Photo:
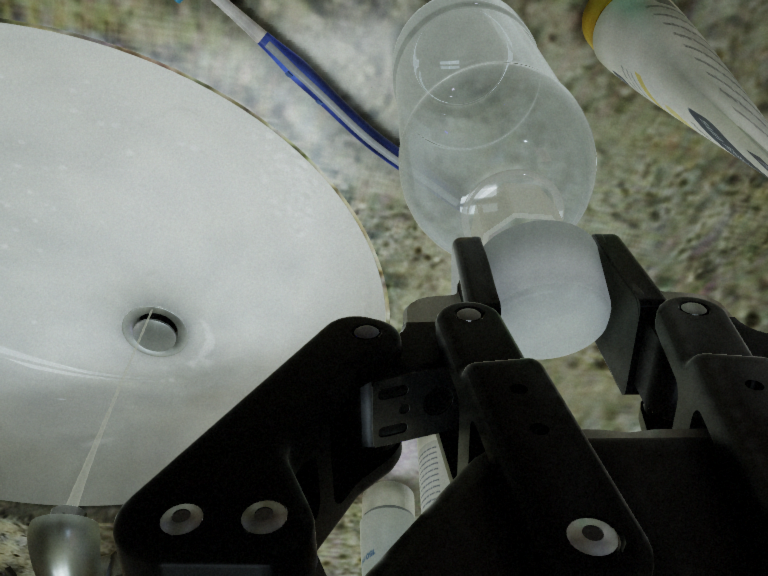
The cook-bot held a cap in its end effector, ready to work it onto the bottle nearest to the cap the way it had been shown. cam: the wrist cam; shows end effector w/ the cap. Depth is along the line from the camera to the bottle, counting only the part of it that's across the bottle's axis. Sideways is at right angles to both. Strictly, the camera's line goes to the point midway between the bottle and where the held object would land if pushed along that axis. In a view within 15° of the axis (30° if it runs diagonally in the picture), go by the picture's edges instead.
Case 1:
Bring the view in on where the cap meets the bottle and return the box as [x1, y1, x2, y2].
[450, 110, 680, 340]
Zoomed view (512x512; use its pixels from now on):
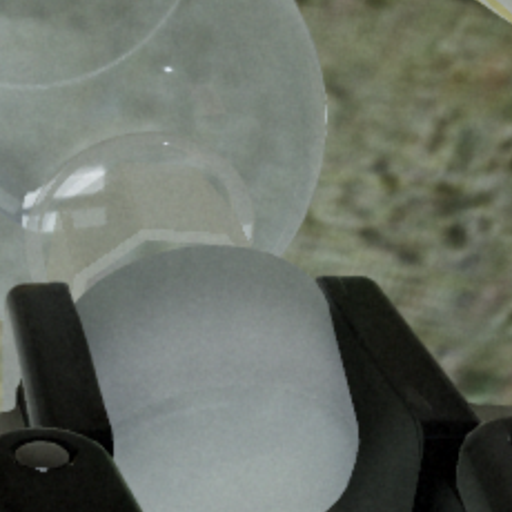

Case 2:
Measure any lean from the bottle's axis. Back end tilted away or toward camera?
away

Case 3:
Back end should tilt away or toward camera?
toward

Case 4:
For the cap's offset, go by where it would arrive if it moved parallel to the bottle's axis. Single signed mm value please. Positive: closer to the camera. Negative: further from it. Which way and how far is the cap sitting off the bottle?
3

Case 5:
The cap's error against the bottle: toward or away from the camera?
Toward

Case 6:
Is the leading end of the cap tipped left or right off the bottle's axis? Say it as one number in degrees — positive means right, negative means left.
5

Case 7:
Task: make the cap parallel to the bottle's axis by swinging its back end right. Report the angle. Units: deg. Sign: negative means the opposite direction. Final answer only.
5

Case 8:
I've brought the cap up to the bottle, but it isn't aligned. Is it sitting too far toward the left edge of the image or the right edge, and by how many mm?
The right edge, 2 mm

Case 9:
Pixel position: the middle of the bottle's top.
(164, 316)

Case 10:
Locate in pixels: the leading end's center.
(190, 340)

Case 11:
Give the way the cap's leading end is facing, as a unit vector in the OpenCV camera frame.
[0.00, -0.77, 0.64]

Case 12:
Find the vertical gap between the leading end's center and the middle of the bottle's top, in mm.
10

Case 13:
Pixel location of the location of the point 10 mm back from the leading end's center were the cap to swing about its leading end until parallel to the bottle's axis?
(208, 394)

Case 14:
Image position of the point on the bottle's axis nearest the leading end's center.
(180, 366)

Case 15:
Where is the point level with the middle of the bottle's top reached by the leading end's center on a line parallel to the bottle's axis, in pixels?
(174, 291)

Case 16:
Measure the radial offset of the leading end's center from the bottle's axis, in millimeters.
3
